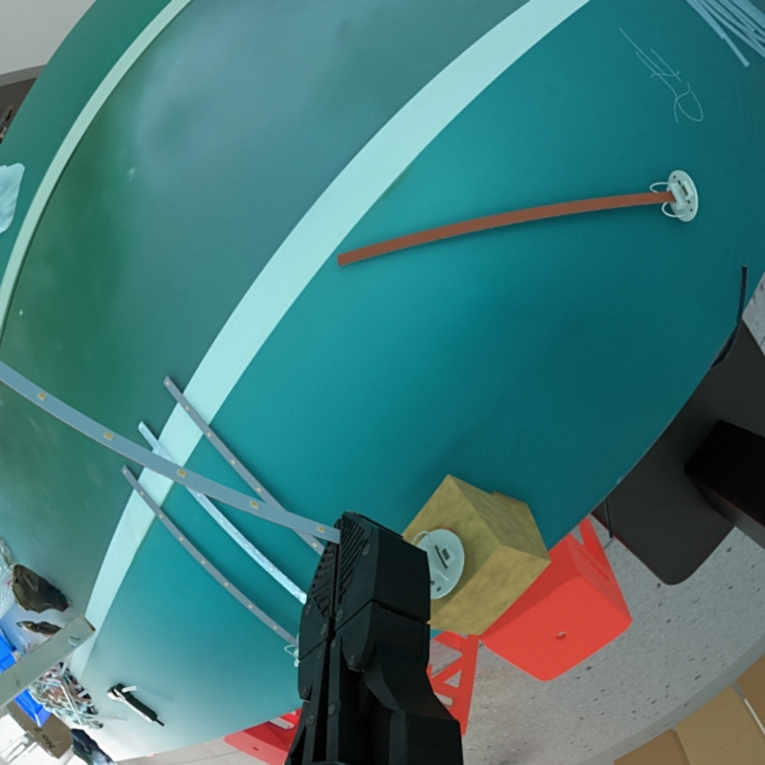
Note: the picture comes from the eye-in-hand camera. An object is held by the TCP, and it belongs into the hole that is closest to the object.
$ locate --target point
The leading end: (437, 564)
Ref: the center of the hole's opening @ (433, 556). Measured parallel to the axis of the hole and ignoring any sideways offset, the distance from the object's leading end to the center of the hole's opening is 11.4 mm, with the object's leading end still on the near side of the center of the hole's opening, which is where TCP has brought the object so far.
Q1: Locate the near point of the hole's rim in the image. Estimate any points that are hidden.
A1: (455, 562)
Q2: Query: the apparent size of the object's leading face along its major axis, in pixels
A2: 70 px
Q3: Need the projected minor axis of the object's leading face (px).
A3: 50 px
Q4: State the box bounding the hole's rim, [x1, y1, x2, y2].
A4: [412, 524, 458, 588]
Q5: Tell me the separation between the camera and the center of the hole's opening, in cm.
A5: 24.7 cm
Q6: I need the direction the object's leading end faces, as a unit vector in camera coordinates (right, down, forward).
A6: [0.77, 0.46, 0.43]
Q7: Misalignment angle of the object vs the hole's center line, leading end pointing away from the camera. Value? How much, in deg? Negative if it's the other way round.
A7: 5
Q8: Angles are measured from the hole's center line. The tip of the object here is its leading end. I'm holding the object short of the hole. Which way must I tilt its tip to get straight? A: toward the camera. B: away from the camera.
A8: A
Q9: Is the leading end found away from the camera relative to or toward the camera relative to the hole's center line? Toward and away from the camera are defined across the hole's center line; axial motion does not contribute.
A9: Toward
